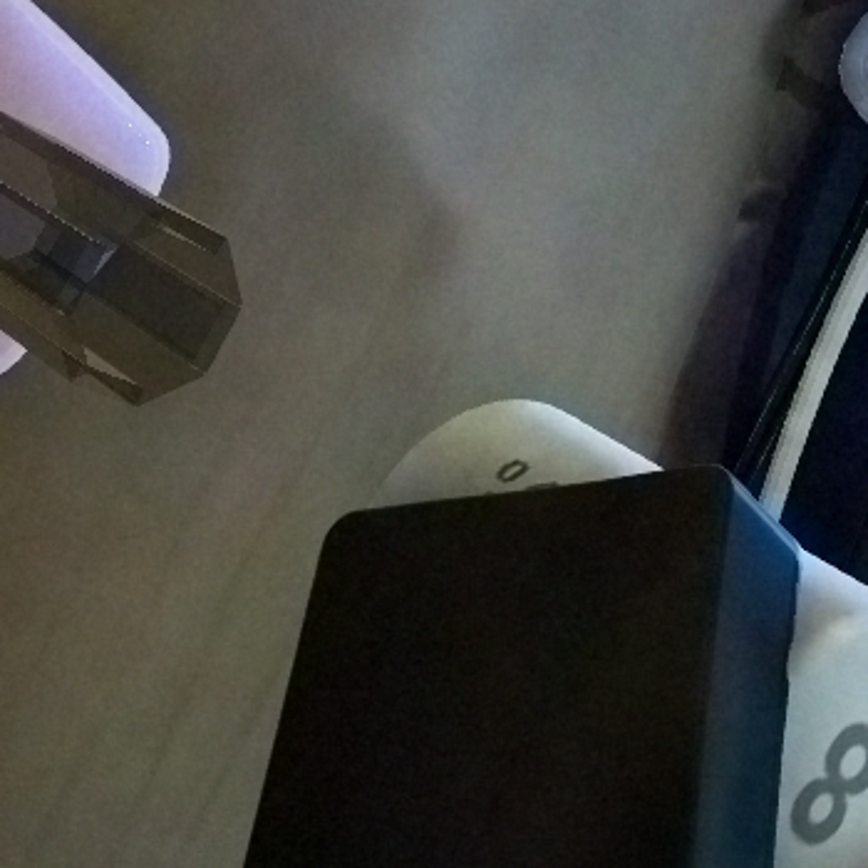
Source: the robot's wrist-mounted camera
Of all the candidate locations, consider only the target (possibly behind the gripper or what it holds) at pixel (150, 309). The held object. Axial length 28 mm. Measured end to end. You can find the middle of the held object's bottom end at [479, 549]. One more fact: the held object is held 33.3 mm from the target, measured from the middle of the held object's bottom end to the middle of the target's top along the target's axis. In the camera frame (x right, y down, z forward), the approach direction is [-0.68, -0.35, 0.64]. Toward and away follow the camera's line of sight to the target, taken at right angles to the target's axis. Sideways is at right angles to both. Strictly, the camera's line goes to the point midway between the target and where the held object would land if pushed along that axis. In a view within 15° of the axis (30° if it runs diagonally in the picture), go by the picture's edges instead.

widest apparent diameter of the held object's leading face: 326 px
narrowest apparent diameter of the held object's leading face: 225 px
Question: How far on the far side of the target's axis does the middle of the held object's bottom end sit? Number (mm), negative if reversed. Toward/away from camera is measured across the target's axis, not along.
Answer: 3
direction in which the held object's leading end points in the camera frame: [-0.69, -0.33, 0.65]
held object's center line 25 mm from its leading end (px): [798, 759]
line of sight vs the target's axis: 35.1°
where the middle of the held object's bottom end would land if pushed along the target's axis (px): [177, 342]
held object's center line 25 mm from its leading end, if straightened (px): [797, 767]
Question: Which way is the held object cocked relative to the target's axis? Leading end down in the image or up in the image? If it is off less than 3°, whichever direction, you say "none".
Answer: none
